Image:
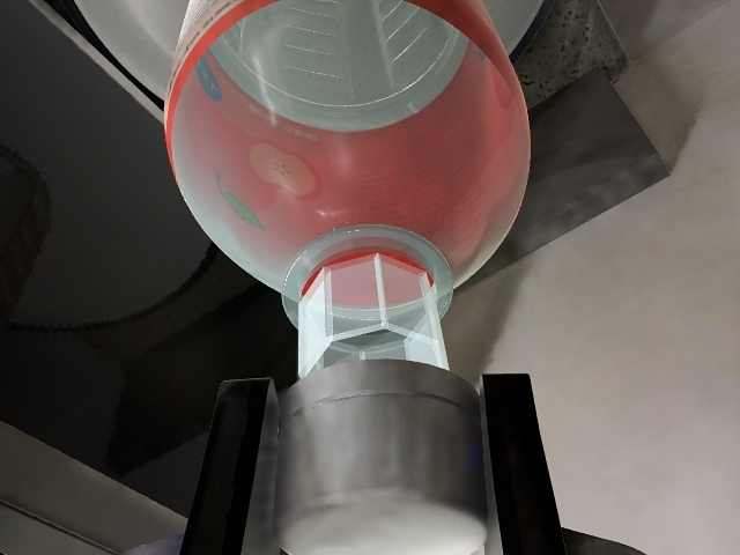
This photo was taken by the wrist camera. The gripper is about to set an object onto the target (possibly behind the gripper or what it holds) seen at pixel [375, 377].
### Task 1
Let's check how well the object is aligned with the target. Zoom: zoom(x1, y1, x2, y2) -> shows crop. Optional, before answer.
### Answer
zoom(190, 195, 550, 555)
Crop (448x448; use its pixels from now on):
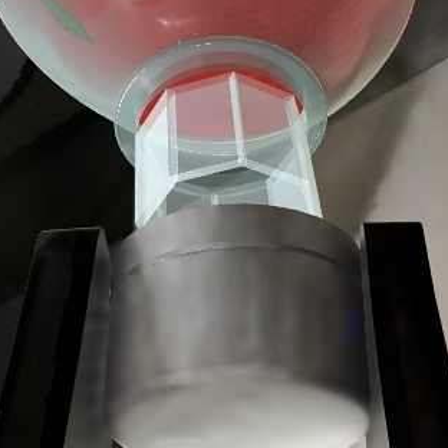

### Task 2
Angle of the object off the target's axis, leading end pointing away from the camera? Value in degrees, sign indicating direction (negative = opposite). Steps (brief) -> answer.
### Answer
If it were straight, the object would be seen about 52° from end-on
It's seen about 62° from end-on
Its rear end leans 62 - 52 = 10° away from the camera, so its leading end points toward the camera
So: -10

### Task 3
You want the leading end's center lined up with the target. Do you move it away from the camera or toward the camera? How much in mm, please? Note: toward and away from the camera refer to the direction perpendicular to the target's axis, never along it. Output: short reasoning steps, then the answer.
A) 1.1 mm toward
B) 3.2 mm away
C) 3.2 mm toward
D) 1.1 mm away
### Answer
Leading end at (237, 268), target at (230, 226)
Gap along the axis ≈ 9.7 mm
Pushed straight on, it lands at (231, 210)
Its miss has a component of 15.7 px toward the camera
Scale that way ≈ 4.93 px/mm
Offset = 15.7 / 4.93 = 3.2 mm
So: B

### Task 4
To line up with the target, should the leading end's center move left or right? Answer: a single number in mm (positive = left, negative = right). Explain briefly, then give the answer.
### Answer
Leading end at (237, 268), target at (230, 226)
Gap along the axis ≈ 9.7 mm
Pushed straight on, it lands at (231, 210)
Its miss has a component of 2.6 px right
Scale that way ≈ 7.45 px/mm
Offset = 2.6 / 7.45 = 0.3 mm
So: 0.3
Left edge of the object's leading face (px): (113, 273)
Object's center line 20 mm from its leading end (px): (240, 430)
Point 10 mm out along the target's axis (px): (236, 286)
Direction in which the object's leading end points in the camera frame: [-0.01, -0.78, 0.63]
